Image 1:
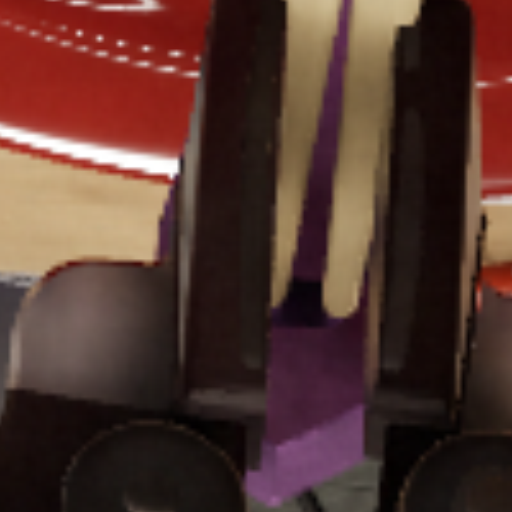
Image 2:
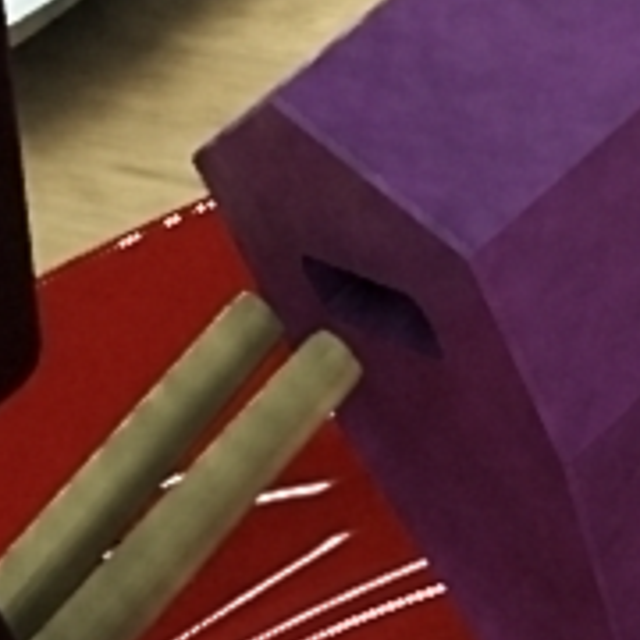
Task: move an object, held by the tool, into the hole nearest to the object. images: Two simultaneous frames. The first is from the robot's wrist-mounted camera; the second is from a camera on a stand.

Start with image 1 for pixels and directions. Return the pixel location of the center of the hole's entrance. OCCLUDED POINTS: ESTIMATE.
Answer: [284, 301]

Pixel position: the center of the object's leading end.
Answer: [305, 296]

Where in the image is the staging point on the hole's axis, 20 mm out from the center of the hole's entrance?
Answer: [291, 239]

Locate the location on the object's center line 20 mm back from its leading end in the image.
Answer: [318, 200]

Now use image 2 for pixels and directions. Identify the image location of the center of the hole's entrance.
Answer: [370, 307]

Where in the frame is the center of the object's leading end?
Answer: [302, 331]

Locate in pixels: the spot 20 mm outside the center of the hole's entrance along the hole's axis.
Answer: [147, 501]

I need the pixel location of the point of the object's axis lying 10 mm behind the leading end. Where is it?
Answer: [203, 445]

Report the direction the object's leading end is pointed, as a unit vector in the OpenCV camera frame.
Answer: [0.62, -0.72, 0.30]

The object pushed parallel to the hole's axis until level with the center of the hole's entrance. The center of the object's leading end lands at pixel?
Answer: [347, 292]

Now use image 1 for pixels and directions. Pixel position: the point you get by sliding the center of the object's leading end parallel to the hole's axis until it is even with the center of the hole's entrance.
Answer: [303, 307]

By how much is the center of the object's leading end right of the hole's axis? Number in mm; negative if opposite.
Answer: 2.2

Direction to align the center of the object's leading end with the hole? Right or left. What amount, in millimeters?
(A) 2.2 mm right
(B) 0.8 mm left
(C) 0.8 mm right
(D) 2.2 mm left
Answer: D

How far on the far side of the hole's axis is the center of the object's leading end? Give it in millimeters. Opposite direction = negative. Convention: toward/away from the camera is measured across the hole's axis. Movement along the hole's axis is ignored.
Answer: -0.4

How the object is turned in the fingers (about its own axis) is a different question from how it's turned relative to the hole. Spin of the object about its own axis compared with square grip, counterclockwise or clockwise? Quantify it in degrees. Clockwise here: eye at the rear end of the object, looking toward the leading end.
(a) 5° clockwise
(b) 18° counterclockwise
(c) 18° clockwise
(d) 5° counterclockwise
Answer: a

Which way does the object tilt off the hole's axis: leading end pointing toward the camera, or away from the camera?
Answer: toward

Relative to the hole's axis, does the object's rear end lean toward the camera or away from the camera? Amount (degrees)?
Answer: 10° away

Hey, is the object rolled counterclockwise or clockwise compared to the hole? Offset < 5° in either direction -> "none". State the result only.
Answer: clockwise

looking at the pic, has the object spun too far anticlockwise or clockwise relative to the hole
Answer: clockwise

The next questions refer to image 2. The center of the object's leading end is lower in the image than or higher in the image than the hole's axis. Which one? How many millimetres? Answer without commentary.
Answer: 1.7 mm higher

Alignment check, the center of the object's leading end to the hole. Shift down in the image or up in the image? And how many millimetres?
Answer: 1.7 mm down
